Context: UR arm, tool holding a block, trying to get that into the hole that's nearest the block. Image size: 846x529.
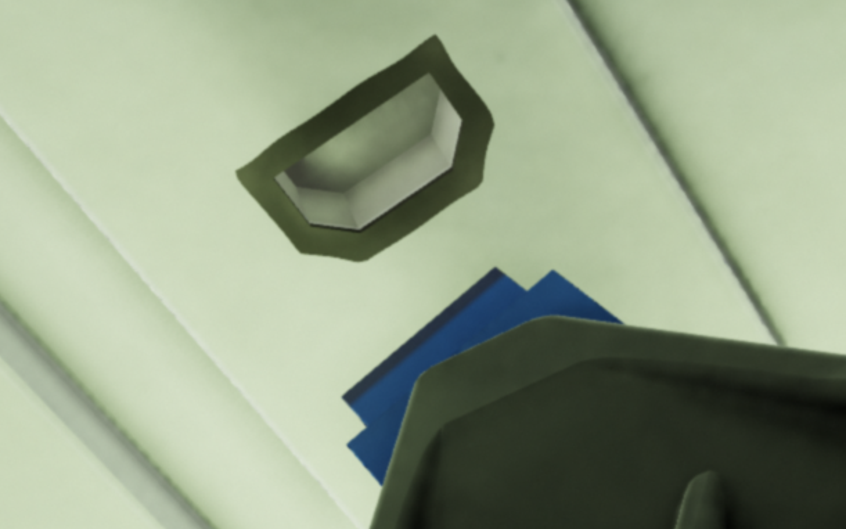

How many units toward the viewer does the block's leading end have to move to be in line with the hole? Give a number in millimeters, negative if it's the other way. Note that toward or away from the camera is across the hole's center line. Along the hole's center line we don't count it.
6.2
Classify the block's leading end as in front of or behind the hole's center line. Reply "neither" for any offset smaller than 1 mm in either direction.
Behind
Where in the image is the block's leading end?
(445, 363)
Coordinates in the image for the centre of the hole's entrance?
(379, 164)
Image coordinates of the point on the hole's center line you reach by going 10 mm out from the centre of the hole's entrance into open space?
(397, 199)
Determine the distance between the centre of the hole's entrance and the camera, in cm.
17.0 cm
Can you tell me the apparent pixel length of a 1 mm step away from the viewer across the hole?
9.5
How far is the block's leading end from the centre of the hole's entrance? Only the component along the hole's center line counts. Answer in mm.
31.8 mm
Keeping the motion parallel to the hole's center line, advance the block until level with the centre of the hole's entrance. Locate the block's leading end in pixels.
(381, 226)
